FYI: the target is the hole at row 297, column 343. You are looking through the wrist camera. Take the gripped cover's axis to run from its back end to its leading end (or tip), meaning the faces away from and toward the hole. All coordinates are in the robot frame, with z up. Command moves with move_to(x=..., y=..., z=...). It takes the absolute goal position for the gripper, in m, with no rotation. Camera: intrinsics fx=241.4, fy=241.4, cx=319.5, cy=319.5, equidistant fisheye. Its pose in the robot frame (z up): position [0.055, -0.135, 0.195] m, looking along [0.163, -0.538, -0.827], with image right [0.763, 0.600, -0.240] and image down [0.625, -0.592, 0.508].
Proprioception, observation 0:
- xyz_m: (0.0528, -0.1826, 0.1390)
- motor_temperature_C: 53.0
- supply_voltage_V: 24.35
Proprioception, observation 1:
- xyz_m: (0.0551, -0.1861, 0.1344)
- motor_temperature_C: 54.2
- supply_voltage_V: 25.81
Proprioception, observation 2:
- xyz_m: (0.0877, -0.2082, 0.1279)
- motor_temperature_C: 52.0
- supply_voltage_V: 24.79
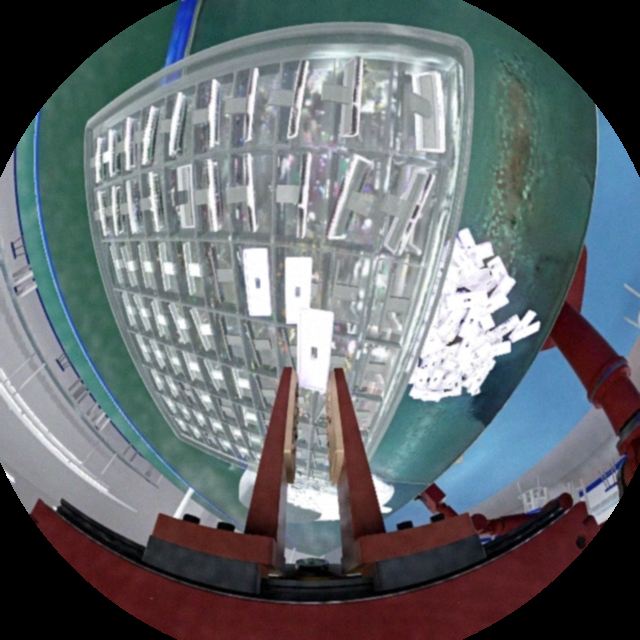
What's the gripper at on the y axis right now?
-0.2082

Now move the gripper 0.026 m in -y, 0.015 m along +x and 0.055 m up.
move_to(x=0.1027, y=-0.2342, z=0.1829)

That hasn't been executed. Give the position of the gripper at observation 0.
(0.0528, -0.1826, 0.1390)
